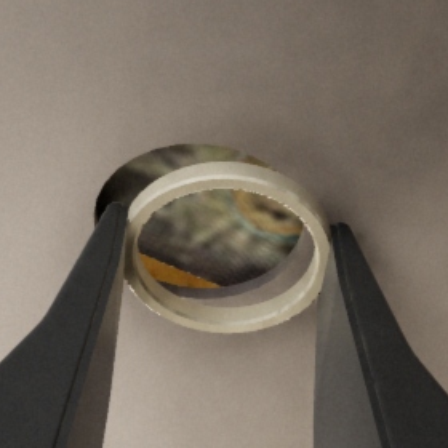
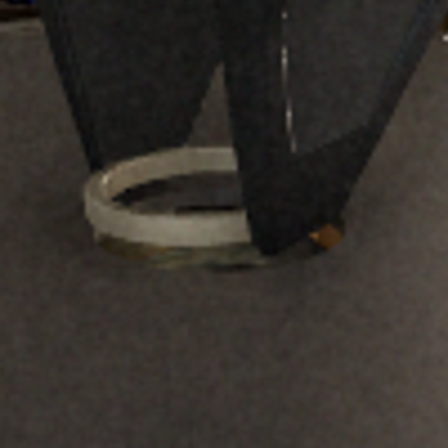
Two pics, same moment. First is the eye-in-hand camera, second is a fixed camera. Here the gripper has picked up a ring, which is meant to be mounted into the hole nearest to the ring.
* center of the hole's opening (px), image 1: (199, 225)
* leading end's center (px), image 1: (226, 243)
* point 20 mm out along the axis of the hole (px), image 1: (190, 334)
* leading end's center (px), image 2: (207, 203)
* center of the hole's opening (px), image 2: (220, 226)
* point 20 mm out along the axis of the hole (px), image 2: (218, 64)
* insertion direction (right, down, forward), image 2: [-0.03, 0.91, 0.42]
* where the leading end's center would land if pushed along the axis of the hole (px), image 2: (207, 216)
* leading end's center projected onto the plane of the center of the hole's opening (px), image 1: (226, 235)

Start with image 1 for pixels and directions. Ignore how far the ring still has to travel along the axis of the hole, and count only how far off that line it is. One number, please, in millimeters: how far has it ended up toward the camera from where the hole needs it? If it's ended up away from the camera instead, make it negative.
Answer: -1.5 mm

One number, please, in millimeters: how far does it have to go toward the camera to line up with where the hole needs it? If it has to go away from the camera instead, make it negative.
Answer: +1.5 mm

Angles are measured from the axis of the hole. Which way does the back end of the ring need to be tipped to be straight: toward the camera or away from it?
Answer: The back end needs to be tipped away from the camera.

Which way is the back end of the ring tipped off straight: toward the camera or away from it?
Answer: The back end is tipped toward the camera.

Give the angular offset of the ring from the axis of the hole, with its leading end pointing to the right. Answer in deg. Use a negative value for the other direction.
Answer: -1

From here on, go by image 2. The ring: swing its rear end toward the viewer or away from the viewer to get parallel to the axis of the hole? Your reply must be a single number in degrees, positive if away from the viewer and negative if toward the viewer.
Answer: 1

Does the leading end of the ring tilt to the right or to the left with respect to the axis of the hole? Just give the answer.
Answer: right

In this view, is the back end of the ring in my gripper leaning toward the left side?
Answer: Yes
